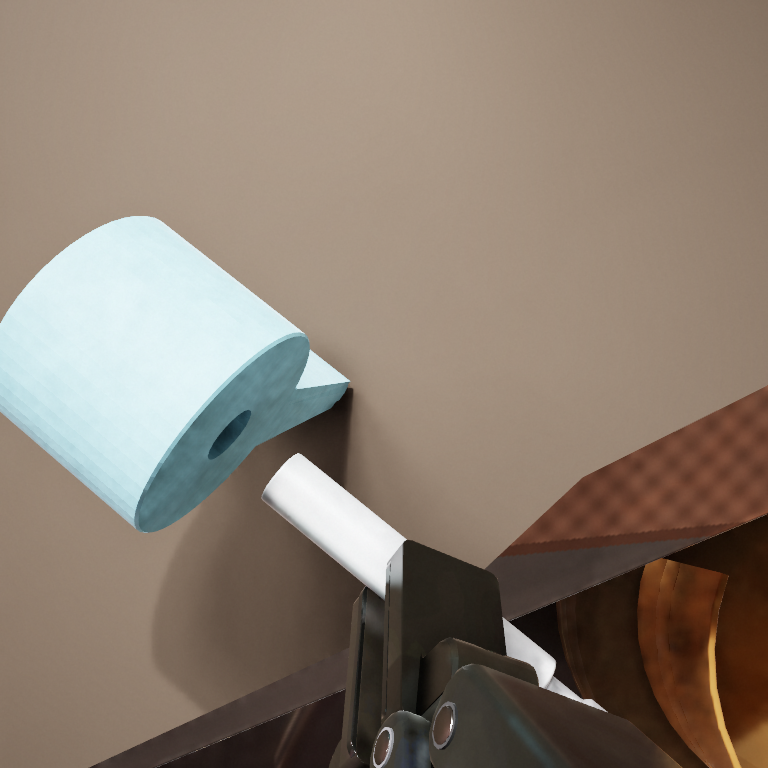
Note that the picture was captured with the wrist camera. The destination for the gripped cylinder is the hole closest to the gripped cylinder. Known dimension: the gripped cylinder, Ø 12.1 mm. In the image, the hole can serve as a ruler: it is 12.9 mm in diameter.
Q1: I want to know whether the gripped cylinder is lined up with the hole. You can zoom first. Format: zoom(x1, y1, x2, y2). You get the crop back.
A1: zoom(160, 360, 400, 600)
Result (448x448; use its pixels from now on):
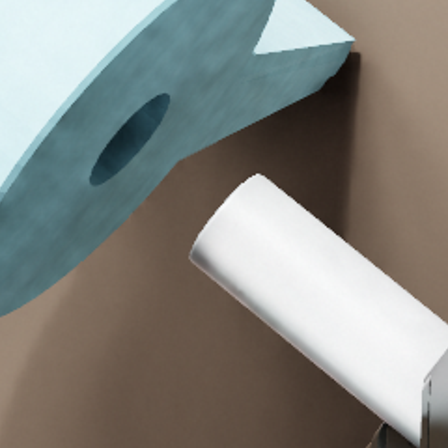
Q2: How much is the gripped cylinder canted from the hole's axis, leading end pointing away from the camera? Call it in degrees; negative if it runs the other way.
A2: 0
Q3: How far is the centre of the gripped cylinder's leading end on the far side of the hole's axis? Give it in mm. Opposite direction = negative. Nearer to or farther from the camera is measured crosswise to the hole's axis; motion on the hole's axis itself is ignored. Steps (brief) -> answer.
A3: Leading end at x=224, y=215, hole at x=130, y=139
Gap along the axis ≈ 12.8 mm
Pushed straight in, it lands at x=136, y=143
Its miss has a component of 7.6 px away from the camera
Scale that way ≈ 2.24 px/mm
Offset = 7.6 / 2.24 = 3.4 mm
Answer: 3.4
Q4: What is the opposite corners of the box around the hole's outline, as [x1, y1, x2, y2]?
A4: [89, 93, 170, 185]
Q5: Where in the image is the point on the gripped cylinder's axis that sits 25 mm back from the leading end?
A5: x=400, y=359
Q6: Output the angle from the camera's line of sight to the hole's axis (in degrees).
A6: 76 degrees
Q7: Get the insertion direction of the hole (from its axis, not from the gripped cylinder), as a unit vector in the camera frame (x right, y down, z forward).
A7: [-0.78, -0.61, 0.14]
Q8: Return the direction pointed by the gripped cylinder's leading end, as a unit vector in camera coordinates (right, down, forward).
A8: [-0.78, -0.61, 0.14]
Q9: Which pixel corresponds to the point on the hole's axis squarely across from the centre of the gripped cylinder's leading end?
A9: x=219, y=212
